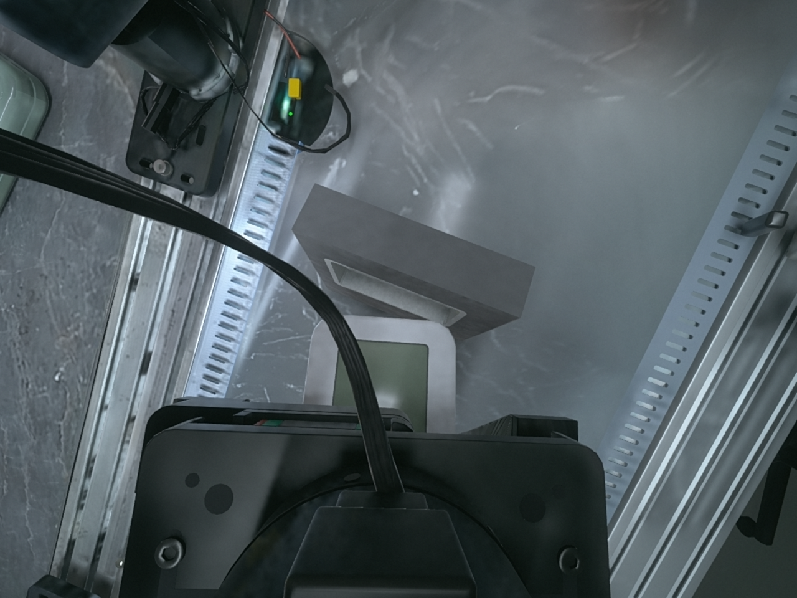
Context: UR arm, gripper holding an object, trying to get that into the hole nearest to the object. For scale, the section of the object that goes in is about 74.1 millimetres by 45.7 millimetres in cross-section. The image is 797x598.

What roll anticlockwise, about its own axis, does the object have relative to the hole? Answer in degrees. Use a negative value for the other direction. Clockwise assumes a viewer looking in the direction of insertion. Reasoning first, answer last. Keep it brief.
Across its leading end, its midline runs from (333, 321) to (435, 328)
Matched to the hole, that would run from (333, 321) to (435, 328)
So it's rolled about 0°
=> 0
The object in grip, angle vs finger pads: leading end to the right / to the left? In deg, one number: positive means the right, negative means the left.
1
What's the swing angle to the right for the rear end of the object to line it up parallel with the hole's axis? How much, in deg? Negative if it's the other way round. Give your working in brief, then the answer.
Leading end at (385, 325)
30 mm back along its center line: (381, 377)
If it were straight, that would be at (365, 374)
The difference has a component of 16.0 px to the right
At about 1.78 px/mm, that's 16.0 / 1.78 = 9.0 mm
Its rear end leans asin(9.0 / 30) = 17° that way, so its leading end points to the left
=> -17
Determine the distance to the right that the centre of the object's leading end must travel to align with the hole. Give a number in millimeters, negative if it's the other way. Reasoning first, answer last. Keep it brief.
Leading end at (385, 325), hole at (393, 296)
Gap along the axis ≈ 18.0 mm
Pushed straight in, it lands at (396, 297)
Its miss has a component of 3.1 px to the right
Scale that way ≈ 1.67 px/mm
Offset = 3.1 / 1.67 = 1.9 mm
=> -1.9
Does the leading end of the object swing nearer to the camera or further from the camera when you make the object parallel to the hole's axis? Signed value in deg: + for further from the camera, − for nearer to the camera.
-4
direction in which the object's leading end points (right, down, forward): [0.05, -0.96, 0.29]
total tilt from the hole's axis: 18 degrees
